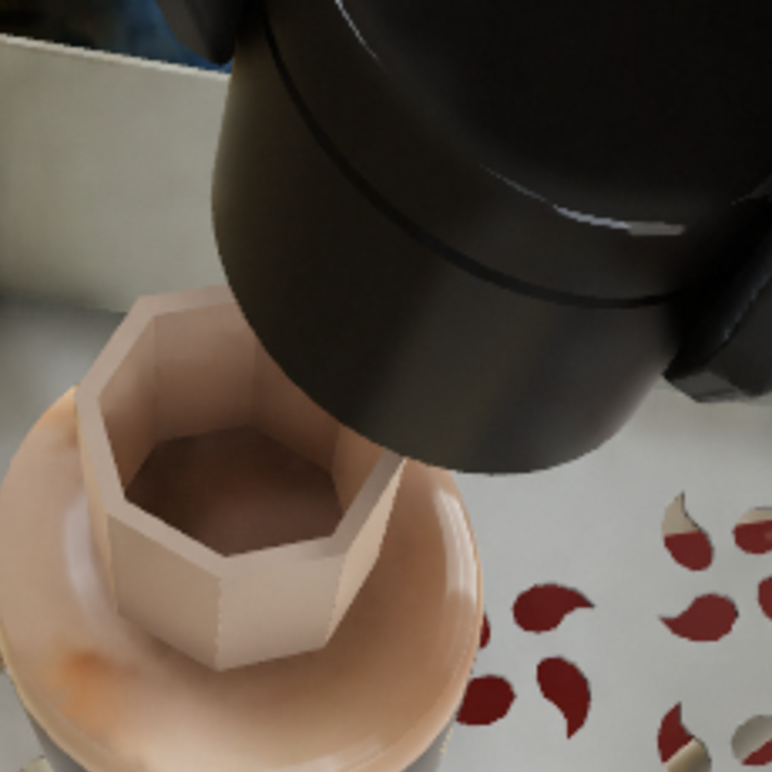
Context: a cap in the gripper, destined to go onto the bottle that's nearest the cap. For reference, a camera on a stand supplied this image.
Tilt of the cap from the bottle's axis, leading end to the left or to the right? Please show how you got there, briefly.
Leading end at [452, 249]
10 mm back along its center line: [523, 114]
If it were straight, that would be at [489, 108]
The difference has a component of 35.0 px to the right
At about 20.98 px/mm, that's 35.0 / 20.98 = 1.7 mm
Its rear end leans asin(1.7 / 10) = 10° that way, so its leading end points to the left
Answer: Left

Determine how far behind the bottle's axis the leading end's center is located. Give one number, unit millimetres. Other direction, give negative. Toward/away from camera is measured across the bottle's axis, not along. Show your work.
Leading end at [452, 249], bottle at [242, 423]
Gap along the axis ≈ 18.9 mm
Pushed straight on, it lands at [402, 438]
Its miss has a component of 19.6 px away from the viewer
Scale that way ≈ 13.61 px/mm
Offset = 19.6 / 13.61 = 1.4 mm
Answer: 1.4

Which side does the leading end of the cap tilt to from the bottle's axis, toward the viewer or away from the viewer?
Toward

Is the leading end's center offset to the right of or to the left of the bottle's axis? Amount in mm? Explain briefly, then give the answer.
Leading end at [452, 249], bottle at [242, 423]
Gap along the axis ≈ 18.9 mm
Pushed straight on, it lands at [402, 438]
Its miss has a component of 159.7 px to the right
Scale that way ≈ 15.26 px/mm
Offset = 159.7 / 15.26 = 10.5 mm
Answer: 10.5 mm right

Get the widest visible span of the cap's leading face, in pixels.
506

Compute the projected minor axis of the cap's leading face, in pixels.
389

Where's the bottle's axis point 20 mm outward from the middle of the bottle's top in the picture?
[257, 212]

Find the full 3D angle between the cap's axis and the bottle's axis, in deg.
10
